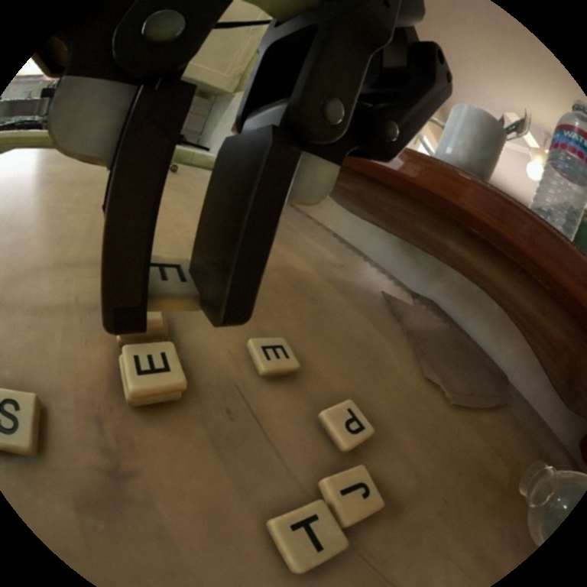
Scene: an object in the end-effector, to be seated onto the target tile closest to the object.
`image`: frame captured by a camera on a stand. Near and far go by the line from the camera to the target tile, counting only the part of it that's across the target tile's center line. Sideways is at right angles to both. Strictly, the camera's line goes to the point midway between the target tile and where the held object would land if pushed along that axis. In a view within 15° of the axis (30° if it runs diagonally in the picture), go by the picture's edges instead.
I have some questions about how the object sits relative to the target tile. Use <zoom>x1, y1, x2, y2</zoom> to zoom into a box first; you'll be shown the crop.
<zoom>10, 220, 240, 450</zoom>
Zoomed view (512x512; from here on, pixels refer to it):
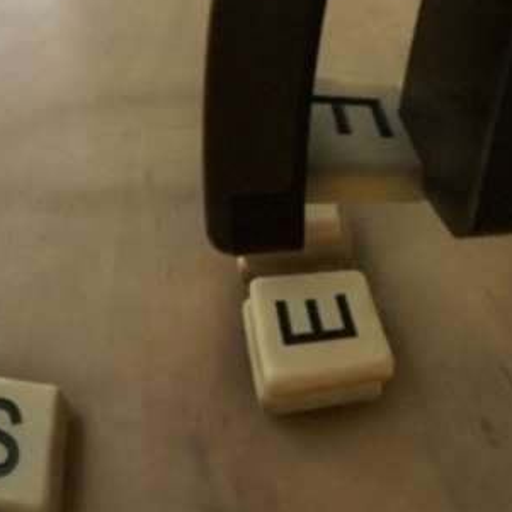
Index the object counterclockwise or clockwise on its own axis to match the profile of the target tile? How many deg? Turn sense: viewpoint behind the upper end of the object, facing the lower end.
0°
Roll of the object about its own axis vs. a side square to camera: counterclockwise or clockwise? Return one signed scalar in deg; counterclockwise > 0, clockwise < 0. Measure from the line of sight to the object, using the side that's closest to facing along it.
+14
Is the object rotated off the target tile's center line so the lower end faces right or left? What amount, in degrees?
Left, 1°
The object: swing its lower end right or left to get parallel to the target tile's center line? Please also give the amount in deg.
Right, 1°
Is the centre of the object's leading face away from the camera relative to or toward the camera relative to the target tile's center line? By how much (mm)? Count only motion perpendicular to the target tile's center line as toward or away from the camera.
Away, 0.3 mm
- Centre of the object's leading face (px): (332, 149)
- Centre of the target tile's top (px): (318, 319)
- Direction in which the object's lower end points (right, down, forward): [-0.41, 0.81, 0.42]
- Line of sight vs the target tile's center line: 38°
